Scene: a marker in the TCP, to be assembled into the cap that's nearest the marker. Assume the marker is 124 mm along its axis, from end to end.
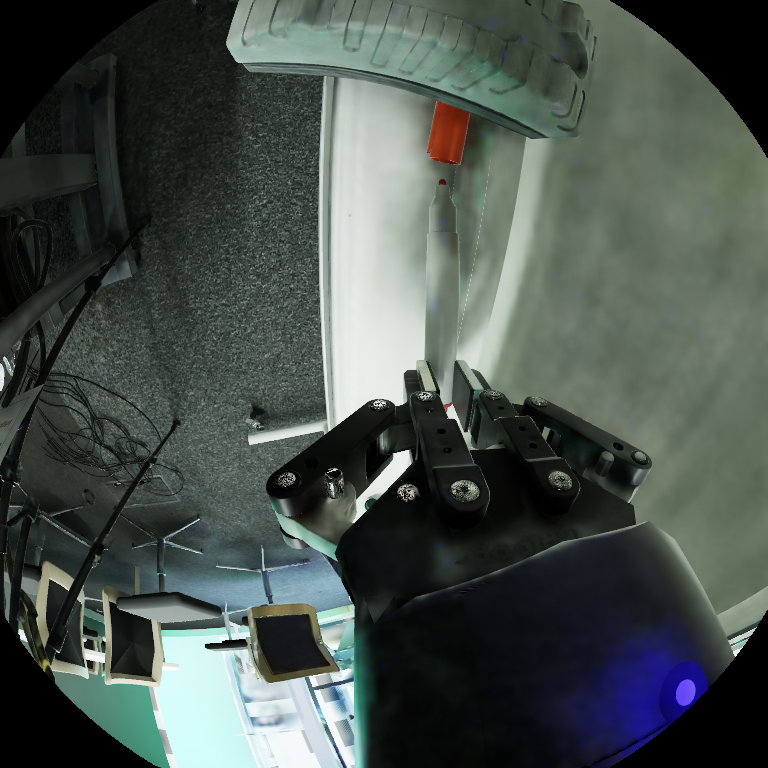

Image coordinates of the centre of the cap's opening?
[444, 161]

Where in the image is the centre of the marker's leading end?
[442, 179]

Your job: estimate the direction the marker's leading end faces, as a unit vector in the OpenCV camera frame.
[0.00, -0.95, -0.31]

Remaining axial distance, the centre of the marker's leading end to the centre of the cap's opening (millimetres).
10 mm

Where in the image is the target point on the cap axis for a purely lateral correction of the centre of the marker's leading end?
[441, 179]

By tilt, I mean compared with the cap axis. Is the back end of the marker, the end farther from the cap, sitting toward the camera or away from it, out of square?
Toward the camera

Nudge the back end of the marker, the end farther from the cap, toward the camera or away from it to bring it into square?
Away from it

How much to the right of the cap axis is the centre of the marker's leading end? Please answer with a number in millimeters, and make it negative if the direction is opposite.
1
